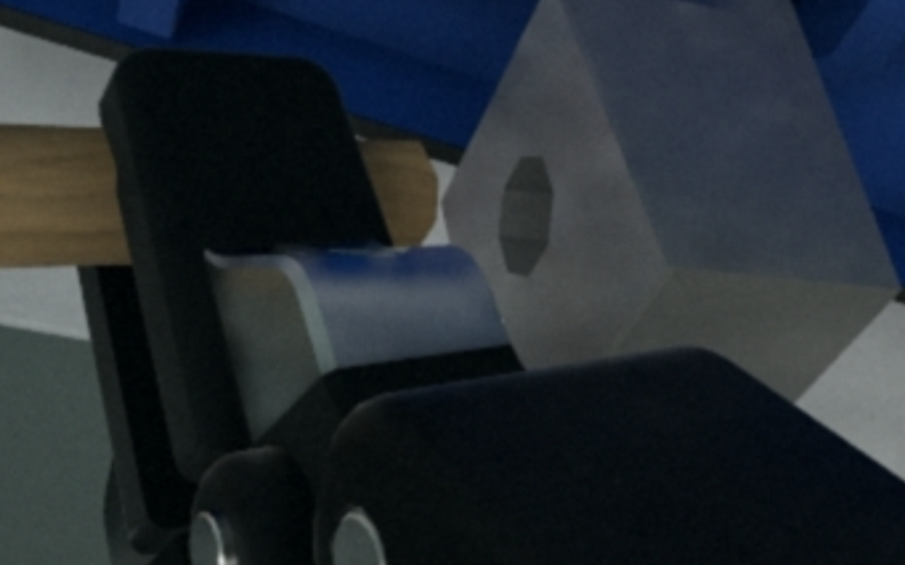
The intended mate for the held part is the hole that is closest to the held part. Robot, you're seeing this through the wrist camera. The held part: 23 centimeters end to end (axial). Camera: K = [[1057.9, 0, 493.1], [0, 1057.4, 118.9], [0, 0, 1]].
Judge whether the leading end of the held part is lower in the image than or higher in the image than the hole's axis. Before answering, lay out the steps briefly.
Leading end at [410, 196], hole at [524, 215]
Gap along the axis ≈ 12.3 mm
Pushed straight in, it lands at [513, 208]
Its miss has a component of 5.8 px up in the image
Scale that way ≈ 8.99 px/mm
Offset = 5.8 / 8.99 = 0.6 mm
Answer: higher
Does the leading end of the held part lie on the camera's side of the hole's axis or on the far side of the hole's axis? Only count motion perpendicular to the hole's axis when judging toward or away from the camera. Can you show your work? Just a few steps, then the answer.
Leading end at [410, 196], hole at [524, 215]
Gap along the axis ≈ 12.3 mm
Pushed straight in, it lands at [513, 208]
Its miss has a component of 11.7 px away from the camera
Scale that way ≈ 3.77 px/mm
Offset = 11.7 / 3.77 = 3.1 mm
Answer: far side
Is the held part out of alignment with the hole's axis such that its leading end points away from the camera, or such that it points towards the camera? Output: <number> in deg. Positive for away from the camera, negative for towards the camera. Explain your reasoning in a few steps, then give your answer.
If it were straight, the held part would be seen about 71° from end-on
It's seen about 57° from end-on
Its tail end leans 71 - 57 = 14° towards the camera, so its leading end points away from the camera
Answer: 14
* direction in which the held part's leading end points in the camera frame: [0.80, 0.05, 0.60]
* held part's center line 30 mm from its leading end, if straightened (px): [120, 163]
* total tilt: 15°
